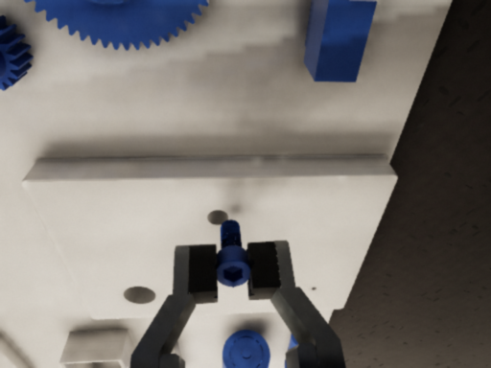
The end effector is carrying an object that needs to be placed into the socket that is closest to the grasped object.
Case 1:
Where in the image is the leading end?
(230, 226)
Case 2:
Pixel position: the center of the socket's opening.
(217, 217)
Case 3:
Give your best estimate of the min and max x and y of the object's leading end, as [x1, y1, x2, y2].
[220, 218, 239, 234]
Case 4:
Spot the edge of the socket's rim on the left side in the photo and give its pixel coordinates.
(207, 218)
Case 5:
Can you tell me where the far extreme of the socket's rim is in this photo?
(218, 224)
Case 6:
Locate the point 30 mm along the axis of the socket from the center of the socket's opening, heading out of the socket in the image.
(217, 276)
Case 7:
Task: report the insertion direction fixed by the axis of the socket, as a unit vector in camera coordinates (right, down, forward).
[-0.06, -0.64, 0.77]
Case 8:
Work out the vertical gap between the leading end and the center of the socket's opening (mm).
5.5
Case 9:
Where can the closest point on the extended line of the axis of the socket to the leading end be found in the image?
(217, 227)
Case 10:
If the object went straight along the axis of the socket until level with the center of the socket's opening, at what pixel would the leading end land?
(229, 217)
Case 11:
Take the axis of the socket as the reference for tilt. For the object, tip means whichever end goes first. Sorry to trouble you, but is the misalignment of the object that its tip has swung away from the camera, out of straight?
Yes
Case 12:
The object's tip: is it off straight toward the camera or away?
Away, by 12°.
